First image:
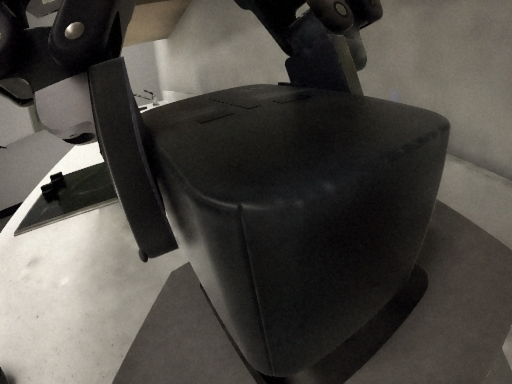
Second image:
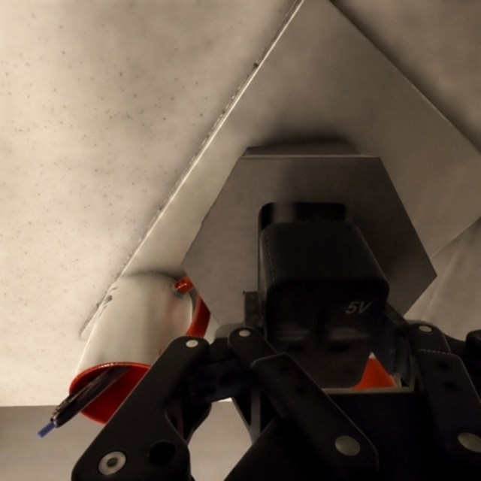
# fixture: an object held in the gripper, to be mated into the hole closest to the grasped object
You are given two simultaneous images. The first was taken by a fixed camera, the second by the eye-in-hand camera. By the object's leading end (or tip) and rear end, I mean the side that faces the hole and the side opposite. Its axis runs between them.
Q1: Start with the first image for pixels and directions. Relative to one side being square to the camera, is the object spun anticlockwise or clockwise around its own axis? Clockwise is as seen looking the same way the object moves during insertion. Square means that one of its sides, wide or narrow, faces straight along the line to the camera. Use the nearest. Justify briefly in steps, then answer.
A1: Across its leading end, its midline runs from (195, 274) to (326, 209)
Square to the camera, that would run from (192, 247) to (344, 228)
So it's rolled about 28° anticlockwise
Answer: Anticlockwise
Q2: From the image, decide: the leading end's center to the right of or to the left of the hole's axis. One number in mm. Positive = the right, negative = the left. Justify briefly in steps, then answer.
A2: Leading end at (268, 239), hole at (288, 283)
Gap along the axis ≈ 17.7 mm
Pushed straight in, it lands at (289, 281)
Its miss has a component of 1.2 px to the right
Scale that way ≈ 3.03 px/mm
Offset = 1.2 / 3.03 = 0.4 mm
Answer: 0.4
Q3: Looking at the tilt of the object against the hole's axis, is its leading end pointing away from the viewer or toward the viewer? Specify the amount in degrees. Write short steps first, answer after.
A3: If it were straight, the object would be seen about 64° from end-on
It's seen about 48° from end-on
Its rear end leans 64 - 48 = 16° toward the viewer, so its leading end points away from the viewer
Answer: 16° away
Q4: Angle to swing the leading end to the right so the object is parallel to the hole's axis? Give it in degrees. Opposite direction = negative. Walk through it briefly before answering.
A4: Leading end at (268, 239)
30 mm back along its center line: (256, 144)
If it were straight, that would be at (224, 147)
The difference has a component of 28.2 px to the right
At about 3.94 px/mm, that's 28.2 / 3.94 = 7.2 mm
Its rear end leans asin(7.2 / 30) = 14° that way, so its leading end points to the left
Answer: 14
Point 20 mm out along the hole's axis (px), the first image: (264, 234)
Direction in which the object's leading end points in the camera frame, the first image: [0.12, 0.85, 0.51]
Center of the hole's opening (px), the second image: (302, 270)
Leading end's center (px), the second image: (304, 281)
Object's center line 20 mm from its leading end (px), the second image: (311, 309)
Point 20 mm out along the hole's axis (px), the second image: (303, 283)
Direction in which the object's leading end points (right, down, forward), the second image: [-0.01, -0.58, 0.81]
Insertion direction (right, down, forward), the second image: [0.14, -0.27, 0.95]
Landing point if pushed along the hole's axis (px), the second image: (303, 269)
